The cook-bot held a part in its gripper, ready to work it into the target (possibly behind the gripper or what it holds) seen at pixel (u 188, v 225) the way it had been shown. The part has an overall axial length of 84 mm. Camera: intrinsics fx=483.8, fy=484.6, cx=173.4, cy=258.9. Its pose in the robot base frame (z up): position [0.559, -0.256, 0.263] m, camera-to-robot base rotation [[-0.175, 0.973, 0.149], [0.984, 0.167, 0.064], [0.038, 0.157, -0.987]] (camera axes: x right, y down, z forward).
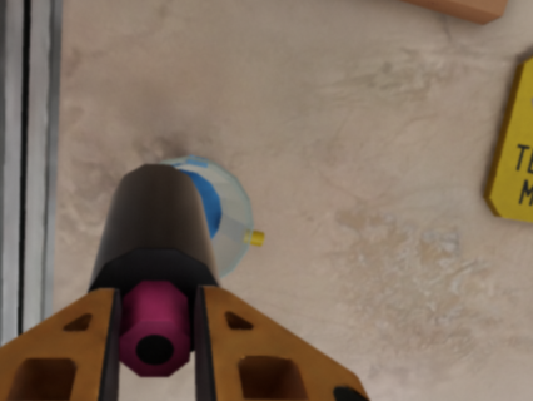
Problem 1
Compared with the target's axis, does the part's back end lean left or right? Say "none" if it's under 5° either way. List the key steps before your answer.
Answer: Leading end at (156, 207)
50 mm back along its center line: (155, 272)
If it were straight, that would be at (157, 216)
The difference has a component of 1.8 px left
At about 3.75 px/mm, that's 1.8 / 3.75 = 0.5 mm
Its back end leans asin(0.5 / 50) = 1° that way, so its leading end points right
Final answer: none

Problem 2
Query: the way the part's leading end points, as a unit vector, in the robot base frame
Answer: [-0.30, -0.04, -0.95]

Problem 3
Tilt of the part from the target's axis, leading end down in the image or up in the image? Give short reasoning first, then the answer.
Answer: Leading end at (156, 207)
50 mm back along its center line: (155, 272)
If it were straight, that would be at (157, 216)
The difference has a component of 57.0 px down in the image
At about 3.72 px/mm, that's 57.0 / 3.72 = 15.3 mm
Its back end leans asin(15.3 / 50) = 18° that way, so its leading end points up in the image
Final answer: Up

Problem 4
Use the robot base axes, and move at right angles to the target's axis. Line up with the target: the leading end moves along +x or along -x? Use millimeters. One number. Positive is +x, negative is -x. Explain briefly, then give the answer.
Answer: Move right ≈ 12.2 mm, along [-0.17, 0.98, 0.00]
Move down in the image ≈ 7.5 mm, along [0.98, 0.17, 0.00]
x: 12.2 × -0.17 + 7.5 × 0.98 = 5.3 mm
Final answer: 5.3

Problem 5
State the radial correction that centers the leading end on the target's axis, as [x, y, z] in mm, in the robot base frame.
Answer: [5.2, 13.3, 0.0]

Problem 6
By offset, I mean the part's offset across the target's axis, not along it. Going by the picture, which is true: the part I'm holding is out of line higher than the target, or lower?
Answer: higher

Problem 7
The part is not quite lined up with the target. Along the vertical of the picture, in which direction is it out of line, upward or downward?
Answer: Upward

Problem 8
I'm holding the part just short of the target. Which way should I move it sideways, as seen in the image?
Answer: Right.

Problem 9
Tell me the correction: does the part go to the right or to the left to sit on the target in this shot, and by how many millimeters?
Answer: To the right, 12.2 millimeters

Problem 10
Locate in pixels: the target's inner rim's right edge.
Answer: (247, 224)

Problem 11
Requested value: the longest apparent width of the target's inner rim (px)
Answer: 118

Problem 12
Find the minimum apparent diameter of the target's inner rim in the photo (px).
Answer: 115

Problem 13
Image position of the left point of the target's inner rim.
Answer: (128, 225)

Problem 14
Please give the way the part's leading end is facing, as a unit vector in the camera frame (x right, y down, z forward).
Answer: [-0.03, -0.45, 0.89]

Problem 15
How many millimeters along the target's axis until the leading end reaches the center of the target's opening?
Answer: Hard to tell when looking along the axis: probably 0 to 16 mm. A side view would help.

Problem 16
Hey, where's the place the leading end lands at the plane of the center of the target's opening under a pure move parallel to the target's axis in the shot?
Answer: (156, 205)
